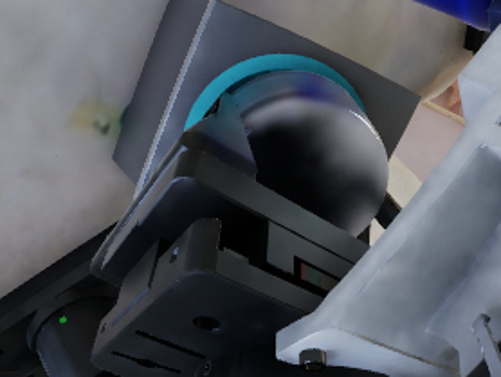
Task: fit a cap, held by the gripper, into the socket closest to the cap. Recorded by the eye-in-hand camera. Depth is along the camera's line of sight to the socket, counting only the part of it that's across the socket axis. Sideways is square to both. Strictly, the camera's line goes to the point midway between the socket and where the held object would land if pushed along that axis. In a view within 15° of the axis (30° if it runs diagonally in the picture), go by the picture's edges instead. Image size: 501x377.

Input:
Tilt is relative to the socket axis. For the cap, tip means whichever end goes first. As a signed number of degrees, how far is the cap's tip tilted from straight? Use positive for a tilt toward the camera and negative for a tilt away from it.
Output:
+4°
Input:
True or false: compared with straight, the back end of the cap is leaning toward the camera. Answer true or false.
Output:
false
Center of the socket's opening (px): (279, 150)
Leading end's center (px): (287, 148)
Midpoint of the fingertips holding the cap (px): (298, 149)
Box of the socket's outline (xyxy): [196, 69, 356, 223]
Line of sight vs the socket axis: 23°
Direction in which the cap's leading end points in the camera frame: [-0.07, -0.48, 0.87]
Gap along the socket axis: 5 mm
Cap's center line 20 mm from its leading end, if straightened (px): (298, 165)
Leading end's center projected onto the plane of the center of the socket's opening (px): (285, 144)
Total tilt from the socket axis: 6°
